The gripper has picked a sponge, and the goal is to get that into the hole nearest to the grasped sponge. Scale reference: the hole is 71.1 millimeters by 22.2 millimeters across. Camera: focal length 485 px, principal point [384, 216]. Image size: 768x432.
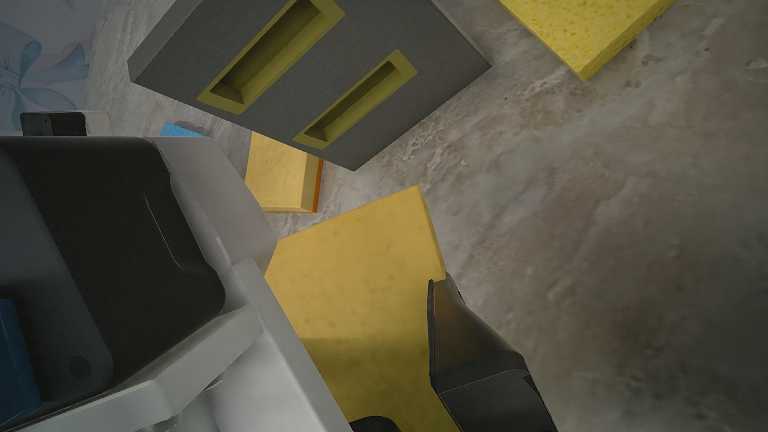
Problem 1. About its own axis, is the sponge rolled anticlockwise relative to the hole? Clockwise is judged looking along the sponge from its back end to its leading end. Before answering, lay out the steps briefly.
Across its leading end, its midline runs from [273, 252] to [424, 192]
Matched to the hole, that would run from [287, 257] to [413, 184]
So it's rolled about 16° clockwise
Answer: no
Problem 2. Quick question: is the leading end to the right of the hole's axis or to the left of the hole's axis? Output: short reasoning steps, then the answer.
Leading end at [345, 223], hole at [270, 56]
Gap along the axis ≈ 102.7 mm
Pushed straight in, it lands at [283, 48]
Its miss has a component of 15.0 px to the right
Scale that way ≈ 2.02 px/mm
Offset = 15.0 / 2.02 = 7.4 mm
Answer: right
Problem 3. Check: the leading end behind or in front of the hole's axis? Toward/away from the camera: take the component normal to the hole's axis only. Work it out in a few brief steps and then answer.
Leading end at [345, 223], hole at [270, 56]
Gap along the axis ≈ 102.7 mm
Pushed straight in, it lands at [283, 48]
Its miss has a component of 3.7 px toward the viewer
Scale that way ≈ 1.57 px/mm
Offset = 3.7 / 1.57 = 2.4 mm
Answer: in front
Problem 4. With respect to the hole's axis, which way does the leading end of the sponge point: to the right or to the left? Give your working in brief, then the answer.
Leading end at [345, 223]
50 mm back along its center line: [374, 345]
If it were straight, that would be at [387, 341]
The difference has a component of 13.6 px to the left
At about 2.77 px/mm, that's 13.6 / 2.77 = 4.9 mm
Its back end leans asin(4.9 / 50) = 6° that way, so its leading end points to the right
Answer: right
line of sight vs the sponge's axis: 65 degrees
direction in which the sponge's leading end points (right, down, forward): [-0.24, -0.88, 0.42]
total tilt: 6 degrees
